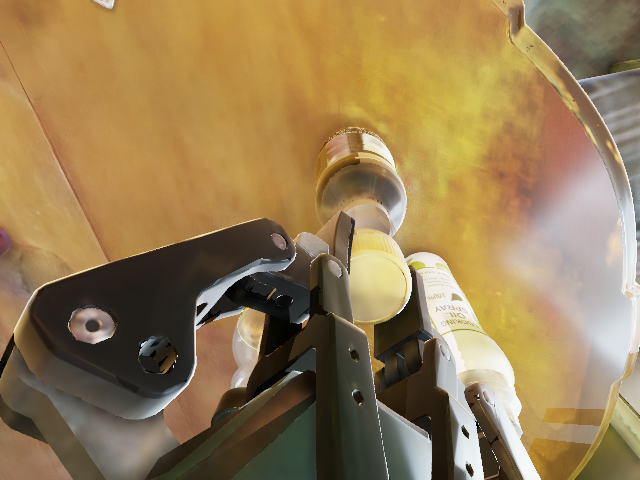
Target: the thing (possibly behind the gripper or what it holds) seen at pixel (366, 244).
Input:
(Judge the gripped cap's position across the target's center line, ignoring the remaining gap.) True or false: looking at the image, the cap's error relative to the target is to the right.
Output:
False
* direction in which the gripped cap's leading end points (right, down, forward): [0.03, -0.38, 0.93]

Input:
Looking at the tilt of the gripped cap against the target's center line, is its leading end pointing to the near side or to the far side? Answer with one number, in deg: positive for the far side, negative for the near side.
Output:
0.3

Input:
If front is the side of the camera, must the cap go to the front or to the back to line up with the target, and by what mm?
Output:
To the front, 3 mm.

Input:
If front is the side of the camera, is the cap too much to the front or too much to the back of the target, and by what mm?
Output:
Too much to the back, 3 mm.
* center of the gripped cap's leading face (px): (362, 265)
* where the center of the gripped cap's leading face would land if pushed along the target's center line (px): (360, 250)
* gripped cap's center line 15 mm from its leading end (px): (366, 283)
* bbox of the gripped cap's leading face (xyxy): [322, 228, 402, 300]
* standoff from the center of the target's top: 15 mm

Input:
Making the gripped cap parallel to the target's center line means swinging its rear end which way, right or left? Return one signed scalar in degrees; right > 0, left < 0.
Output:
-1.4

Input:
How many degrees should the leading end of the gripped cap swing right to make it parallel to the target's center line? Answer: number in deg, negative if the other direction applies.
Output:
1.4
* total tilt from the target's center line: 1.4 deg
